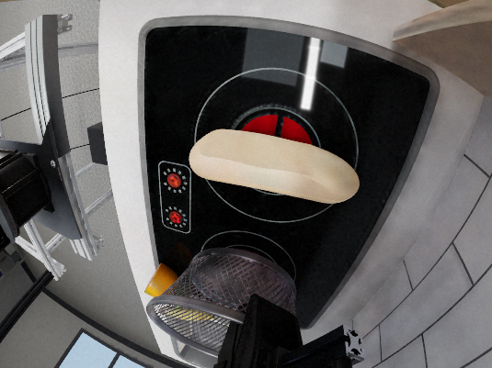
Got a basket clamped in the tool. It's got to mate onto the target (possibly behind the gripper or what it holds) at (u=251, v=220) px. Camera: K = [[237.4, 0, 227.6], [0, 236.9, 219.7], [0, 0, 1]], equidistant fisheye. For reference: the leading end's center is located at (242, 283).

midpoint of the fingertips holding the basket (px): (268, 304)
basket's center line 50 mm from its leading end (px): (220, 342)
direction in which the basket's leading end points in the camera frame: [0.32, -0.67, 0.67]
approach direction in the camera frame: [0.30, -0.57, 0.76]
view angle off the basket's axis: 61°
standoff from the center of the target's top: 3.20 cm
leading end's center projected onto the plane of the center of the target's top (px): (251, 255)
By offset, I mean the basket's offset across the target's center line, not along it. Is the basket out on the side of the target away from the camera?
Yes
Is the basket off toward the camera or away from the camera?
away from the camera
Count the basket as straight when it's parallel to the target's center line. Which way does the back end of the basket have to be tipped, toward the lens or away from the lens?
Toward the lens
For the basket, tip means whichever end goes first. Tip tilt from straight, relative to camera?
8° toward the camera.
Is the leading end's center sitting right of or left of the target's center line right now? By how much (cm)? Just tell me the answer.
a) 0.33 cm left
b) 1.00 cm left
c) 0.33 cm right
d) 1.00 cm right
d
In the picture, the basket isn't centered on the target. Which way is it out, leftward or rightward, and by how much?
Rightward, 10.0 mm
